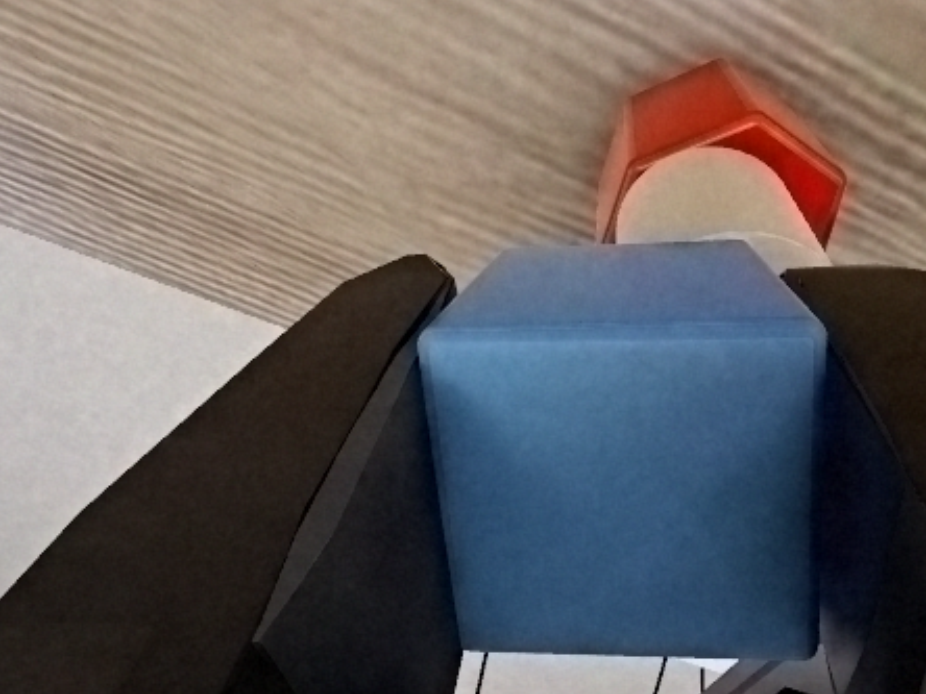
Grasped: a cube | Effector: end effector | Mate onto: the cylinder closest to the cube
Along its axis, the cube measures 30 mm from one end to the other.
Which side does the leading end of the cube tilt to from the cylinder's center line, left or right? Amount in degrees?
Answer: Left, 1°
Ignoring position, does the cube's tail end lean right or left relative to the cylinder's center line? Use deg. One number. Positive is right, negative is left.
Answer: 1
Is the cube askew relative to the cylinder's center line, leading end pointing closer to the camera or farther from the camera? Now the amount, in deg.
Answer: Farther, 17°
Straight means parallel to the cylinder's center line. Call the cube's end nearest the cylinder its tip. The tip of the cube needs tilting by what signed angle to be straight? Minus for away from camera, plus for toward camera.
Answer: +17°
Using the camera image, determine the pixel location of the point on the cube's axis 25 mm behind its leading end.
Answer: (623, 471)
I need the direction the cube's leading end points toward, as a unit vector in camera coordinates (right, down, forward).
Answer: [0.10, -0.23, 0.97]
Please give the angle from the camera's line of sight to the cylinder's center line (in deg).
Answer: 38°
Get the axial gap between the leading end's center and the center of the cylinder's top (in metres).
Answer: 0.004 m
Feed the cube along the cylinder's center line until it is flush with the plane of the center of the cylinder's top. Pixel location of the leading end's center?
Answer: (625, 335)
